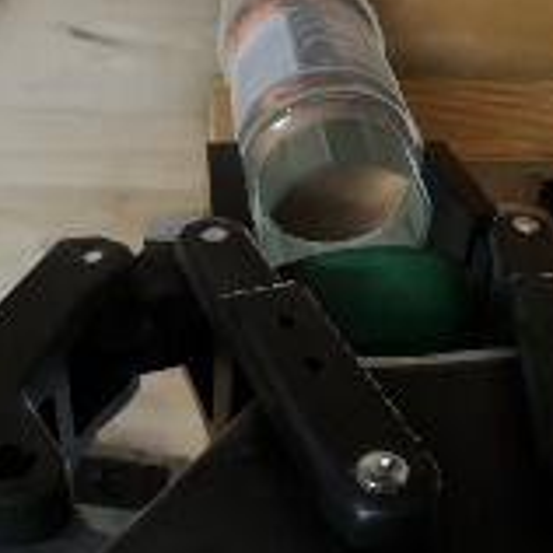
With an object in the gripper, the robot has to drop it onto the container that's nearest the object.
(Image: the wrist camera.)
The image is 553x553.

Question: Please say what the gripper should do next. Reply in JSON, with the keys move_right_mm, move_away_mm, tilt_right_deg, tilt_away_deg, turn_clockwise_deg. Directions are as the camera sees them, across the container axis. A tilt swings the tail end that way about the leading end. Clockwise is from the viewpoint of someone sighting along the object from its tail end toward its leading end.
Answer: {"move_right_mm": 0.2, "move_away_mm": 0.0, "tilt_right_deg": 8, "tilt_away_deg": -25, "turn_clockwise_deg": 0}
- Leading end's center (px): (359, 287)
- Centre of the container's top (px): (346, 229)
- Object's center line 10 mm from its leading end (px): (363, 341)
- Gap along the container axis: 16.1 mm
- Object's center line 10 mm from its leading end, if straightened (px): (368, 328)
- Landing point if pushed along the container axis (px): (345, 229)
